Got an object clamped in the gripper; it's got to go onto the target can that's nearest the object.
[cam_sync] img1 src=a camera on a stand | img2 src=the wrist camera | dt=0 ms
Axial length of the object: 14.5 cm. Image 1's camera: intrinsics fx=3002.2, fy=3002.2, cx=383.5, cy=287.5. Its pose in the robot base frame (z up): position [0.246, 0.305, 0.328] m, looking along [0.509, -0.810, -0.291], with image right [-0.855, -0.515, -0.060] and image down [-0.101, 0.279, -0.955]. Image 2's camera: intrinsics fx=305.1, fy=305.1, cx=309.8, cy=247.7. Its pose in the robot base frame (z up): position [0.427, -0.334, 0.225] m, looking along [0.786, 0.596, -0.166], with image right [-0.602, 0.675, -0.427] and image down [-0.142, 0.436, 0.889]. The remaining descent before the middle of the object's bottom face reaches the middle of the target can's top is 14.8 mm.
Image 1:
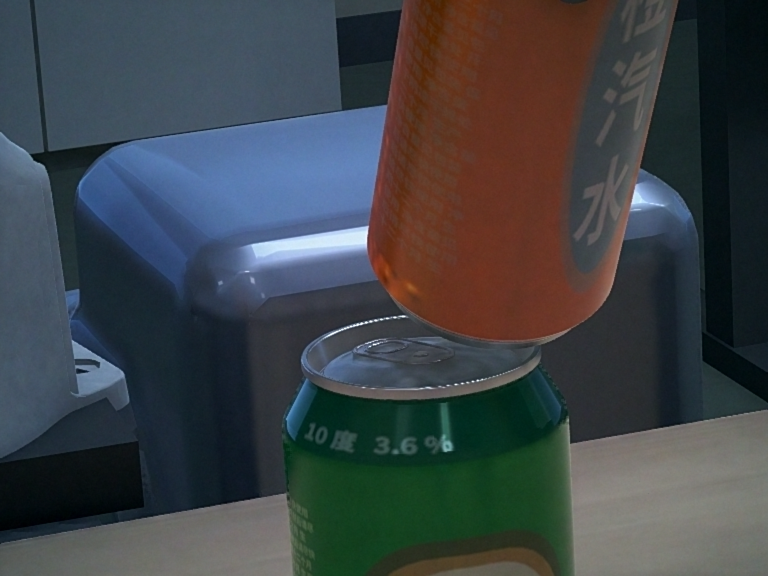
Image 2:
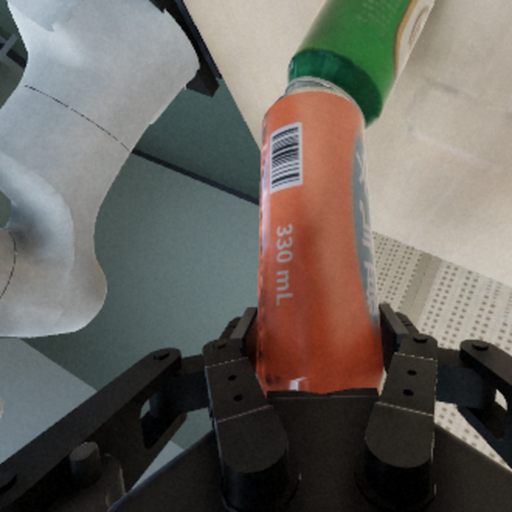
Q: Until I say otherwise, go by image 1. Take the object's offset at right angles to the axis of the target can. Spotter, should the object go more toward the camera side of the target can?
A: Yes
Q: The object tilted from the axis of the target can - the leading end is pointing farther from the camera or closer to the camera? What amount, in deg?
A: 25° farther
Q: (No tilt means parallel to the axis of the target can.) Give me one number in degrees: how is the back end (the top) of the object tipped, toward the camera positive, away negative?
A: +25°
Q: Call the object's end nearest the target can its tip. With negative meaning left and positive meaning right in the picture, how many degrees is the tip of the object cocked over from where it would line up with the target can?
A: -10°
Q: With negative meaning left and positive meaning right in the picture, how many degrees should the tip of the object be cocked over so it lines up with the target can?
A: 10°
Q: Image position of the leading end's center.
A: (486, 278)
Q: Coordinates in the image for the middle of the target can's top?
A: (420, 349)
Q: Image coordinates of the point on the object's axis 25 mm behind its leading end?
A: (502, 195)
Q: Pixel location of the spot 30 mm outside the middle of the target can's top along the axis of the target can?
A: (413, 222)
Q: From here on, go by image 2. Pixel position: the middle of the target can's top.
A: (323, 115)
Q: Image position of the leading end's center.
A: (312, 118)
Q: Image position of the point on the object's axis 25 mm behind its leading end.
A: (313, 157)
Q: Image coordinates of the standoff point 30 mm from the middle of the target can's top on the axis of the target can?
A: (302, 155)
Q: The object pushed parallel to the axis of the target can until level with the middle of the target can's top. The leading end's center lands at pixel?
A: (322, 97)
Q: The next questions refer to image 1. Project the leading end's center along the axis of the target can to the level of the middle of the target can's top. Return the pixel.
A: (489, 340)
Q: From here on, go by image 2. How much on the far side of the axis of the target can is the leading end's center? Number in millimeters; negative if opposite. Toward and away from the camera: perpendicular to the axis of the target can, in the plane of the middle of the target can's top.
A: -15.6
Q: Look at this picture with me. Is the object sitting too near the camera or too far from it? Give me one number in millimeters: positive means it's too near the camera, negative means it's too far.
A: +15.6 mm
